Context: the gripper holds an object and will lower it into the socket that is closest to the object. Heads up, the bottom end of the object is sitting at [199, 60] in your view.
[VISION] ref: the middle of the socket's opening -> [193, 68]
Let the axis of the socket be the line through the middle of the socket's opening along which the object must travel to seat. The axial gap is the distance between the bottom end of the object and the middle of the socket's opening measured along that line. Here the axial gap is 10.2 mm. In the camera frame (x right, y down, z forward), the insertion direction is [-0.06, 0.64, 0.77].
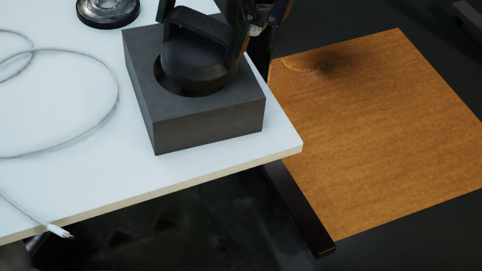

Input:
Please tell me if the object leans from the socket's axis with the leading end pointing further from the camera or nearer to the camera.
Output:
further
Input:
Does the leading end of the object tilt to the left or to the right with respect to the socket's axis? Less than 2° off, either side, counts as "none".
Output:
left
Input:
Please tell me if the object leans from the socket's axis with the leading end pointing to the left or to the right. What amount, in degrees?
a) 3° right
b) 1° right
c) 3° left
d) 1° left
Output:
c
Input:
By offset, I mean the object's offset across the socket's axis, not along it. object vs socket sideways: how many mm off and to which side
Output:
6 mm, right
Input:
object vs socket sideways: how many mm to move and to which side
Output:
6 mm, left
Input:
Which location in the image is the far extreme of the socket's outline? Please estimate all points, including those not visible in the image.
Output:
[193, 42]
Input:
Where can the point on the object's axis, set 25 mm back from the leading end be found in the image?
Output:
[201, 43]
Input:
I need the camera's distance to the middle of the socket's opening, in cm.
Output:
58.5 cm
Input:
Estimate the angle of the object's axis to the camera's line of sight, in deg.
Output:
40
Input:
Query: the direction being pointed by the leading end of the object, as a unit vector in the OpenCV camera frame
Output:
[-0.12, 0.54, 0.84]
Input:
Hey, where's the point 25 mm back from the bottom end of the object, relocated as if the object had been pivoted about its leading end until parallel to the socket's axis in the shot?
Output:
[199, 41]
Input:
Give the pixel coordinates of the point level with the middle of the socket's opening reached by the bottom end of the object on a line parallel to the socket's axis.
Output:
[199, 68]
